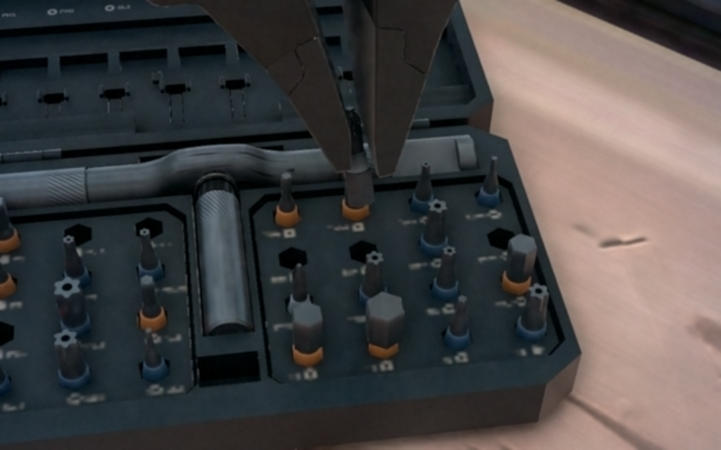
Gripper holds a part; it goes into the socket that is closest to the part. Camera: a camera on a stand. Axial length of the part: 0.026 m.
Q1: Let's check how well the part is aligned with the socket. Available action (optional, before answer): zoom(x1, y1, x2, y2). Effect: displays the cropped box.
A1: zoom(260, 70, 500, 310)
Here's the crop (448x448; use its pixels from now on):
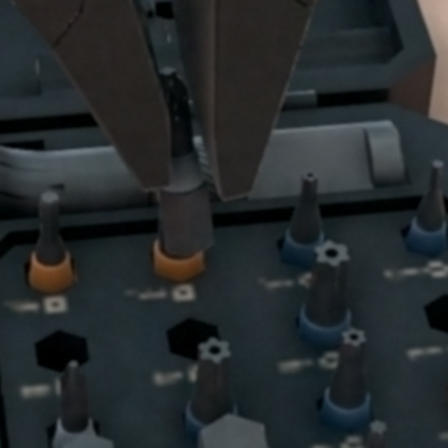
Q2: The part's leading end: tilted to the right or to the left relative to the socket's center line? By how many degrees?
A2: 7.9 degrees right
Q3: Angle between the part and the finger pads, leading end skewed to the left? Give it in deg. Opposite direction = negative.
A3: +1.2
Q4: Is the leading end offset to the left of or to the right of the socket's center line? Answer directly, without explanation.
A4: Left
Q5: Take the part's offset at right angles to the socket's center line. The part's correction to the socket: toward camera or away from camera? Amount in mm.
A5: Toward camera, 3 mm.
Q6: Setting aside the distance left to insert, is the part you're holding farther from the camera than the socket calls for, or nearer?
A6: Farther
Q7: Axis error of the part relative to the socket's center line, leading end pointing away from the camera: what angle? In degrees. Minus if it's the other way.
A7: -13.7
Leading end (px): (189, 244)
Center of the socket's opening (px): (194, 339)
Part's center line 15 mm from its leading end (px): (176, 144)
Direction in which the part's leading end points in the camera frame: [0.11, 0.84, 0.53]
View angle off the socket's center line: 42.4 degrees
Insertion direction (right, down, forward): [-0.02, 0.69, 0.72]
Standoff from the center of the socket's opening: 15 mm
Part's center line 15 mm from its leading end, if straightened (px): (191, 160)
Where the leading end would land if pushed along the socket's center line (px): (186, 322)
